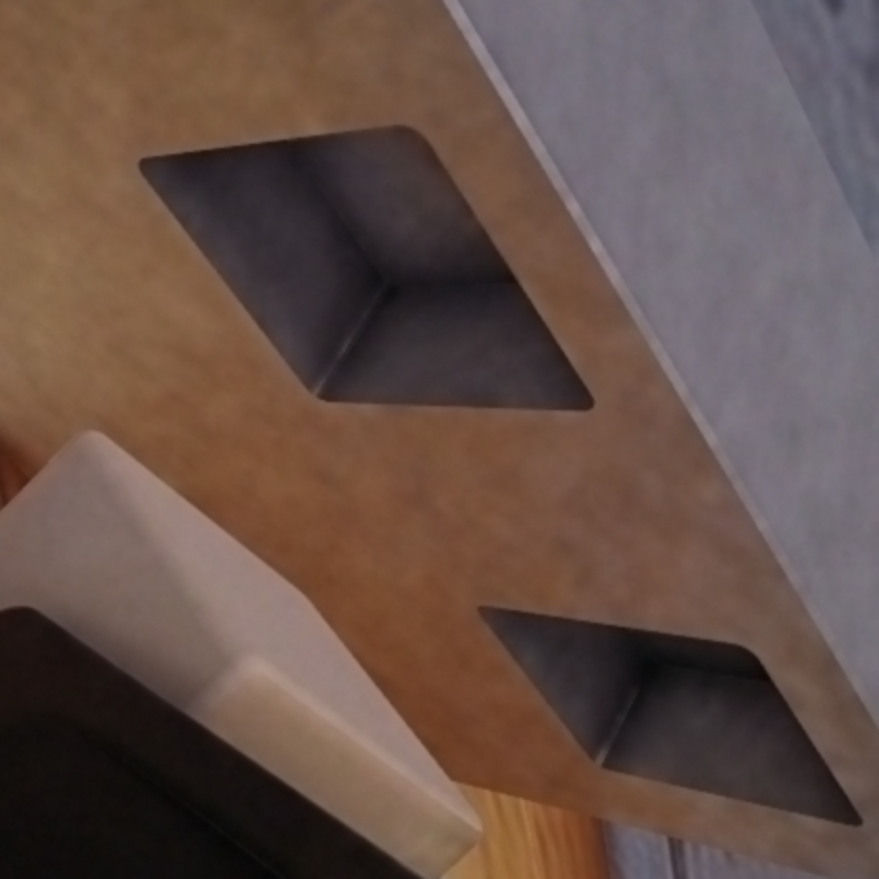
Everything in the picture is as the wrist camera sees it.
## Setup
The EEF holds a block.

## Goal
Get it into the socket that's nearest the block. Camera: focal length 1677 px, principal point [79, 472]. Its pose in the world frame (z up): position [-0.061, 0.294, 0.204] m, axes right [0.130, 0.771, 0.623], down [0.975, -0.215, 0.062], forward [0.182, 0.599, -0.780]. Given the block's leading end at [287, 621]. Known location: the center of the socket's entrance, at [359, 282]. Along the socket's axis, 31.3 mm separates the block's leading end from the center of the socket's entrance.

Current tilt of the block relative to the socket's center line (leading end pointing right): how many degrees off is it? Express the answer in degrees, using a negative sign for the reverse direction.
+13.5
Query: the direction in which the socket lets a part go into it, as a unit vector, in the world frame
[-0.61, 0.79, 0.00]
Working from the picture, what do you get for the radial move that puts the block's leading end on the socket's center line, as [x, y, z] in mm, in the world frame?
[-2.4, -1.9, -10.5]
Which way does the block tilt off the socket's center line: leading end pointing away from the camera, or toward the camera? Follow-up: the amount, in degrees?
29.2° toward
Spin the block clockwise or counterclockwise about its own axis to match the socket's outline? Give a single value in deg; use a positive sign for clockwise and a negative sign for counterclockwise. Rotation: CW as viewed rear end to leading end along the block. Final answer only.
-6.2
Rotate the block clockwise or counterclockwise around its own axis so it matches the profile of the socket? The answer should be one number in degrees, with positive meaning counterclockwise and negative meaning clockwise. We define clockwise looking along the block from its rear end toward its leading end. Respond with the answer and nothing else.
+6.2
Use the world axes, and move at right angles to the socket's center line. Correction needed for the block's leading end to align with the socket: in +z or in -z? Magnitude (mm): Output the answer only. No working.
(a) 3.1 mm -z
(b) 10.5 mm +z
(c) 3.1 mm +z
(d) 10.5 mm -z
d
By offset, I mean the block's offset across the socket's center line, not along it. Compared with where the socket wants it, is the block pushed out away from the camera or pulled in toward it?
Pulled in
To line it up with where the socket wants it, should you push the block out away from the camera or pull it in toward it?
Push out
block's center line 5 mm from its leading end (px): [238, 668]
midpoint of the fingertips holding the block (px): [104, 718]
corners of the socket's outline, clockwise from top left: [130, 159], [417, 122], [602, 412], [316, 401]
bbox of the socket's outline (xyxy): [130, 122, 602, 412]
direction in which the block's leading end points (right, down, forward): [0.69, -0.70, -0.16]
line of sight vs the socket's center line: 58.3°
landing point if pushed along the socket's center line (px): [478, 306]
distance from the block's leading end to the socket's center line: 10.9 mm
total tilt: 31.9°
